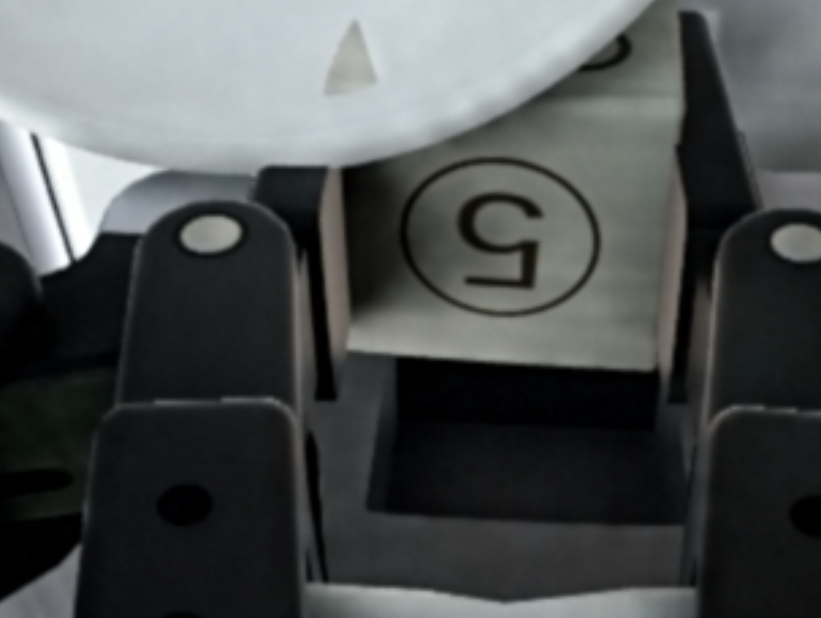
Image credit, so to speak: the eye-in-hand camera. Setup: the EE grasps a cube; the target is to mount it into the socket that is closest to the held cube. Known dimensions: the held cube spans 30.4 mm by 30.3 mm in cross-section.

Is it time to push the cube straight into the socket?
Not yet. Twist the cube 3° counterclockwise, as seen from its rear end. Move the cube 3.0 mm right and 7.2 mm closer to the camera. Then guide it straight in.

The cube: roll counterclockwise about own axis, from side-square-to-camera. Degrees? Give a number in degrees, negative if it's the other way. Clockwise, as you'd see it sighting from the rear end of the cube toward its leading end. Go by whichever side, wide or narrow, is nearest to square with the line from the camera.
-4

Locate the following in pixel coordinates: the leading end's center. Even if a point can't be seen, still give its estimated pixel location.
[510, 267]

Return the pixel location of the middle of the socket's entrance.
[530, 410]

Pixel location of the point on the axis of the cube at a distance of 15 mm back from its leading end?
[512, 148]

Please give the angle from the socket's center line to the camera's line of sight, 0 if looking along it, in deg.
46°

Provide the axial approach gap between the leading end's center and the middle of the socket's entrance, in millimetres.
13.8 mm

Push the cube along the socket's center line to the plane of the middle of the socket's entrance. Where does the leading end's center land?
[505, 364]

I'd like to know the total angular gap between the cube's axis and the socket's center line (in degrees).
1°
